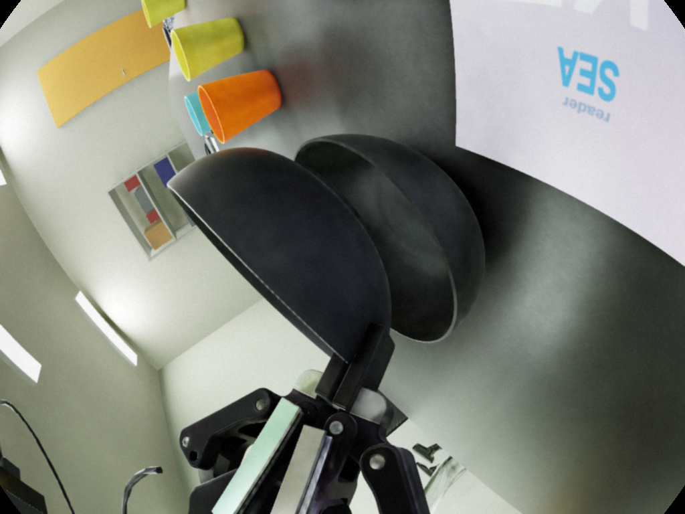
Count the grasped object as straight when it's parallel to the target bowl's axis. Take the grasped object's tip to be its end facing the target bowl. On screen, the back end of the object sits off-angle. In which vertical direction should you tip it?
Up
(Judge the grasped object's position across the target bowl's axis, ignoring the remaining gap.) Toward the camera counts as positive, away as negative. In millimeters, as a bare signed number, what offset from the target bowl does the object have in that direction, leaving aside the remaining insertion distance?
6.5
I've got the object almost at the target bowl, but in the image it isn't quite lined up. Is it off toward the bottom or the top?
top
